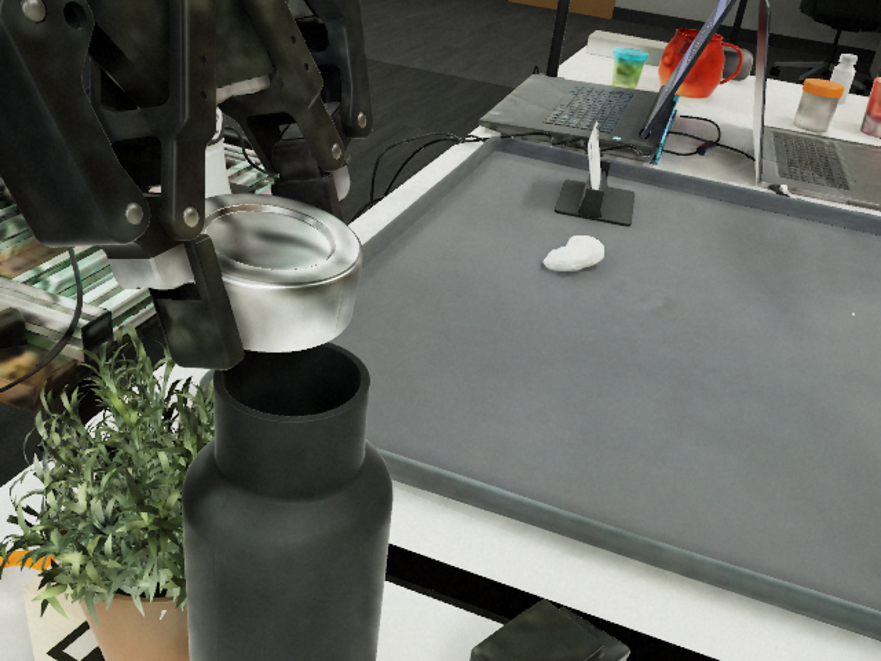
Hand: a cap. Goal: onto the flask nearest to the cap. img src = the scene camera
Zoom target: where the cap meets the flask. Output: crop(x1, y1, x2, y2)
crop(120, 140, 520, 540)
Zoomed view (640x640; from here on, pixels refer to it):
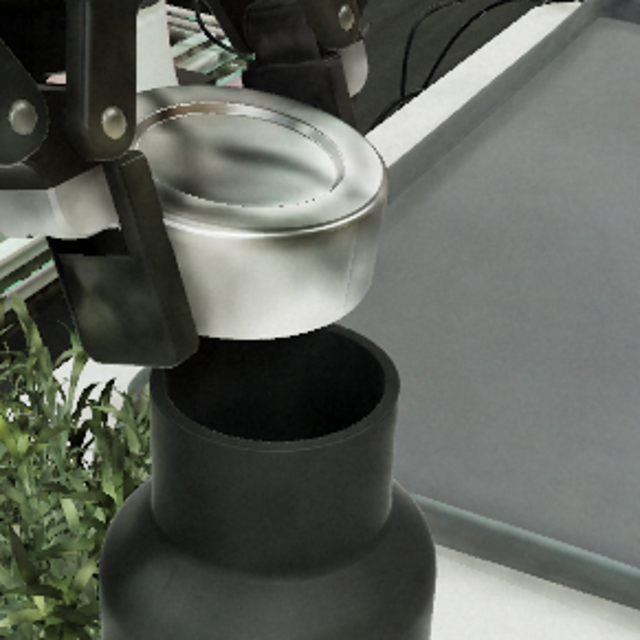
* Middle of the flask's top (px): (276, 376)
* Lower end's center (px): (226, 254)
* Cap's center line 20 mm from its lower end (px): (237, 164)
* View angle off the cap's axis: 58°
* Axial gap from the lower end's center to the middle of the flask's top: 22.9 mm
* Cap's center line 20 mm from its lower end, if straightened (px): (227, 159)
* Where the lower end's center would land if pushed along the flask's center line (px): (225, 353)
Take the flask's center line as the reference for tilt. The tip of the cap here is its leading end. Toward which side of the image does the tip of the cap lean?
Left
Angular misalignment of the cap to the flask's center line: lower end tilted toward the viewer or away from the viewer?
Away
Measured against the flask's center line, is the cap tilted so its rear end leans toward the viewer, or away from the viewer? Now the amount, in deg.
Toward, 4°
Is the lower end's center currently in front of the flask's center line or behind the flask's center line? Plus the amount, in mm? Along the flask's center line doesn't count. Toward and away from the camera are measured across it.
Behind, 8.2 mm
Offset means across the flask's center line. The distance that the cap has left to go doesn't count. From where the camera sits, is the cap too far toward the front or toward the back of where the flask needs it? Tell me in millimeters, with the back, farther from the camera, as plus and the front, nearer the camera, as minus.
+8.2 mm
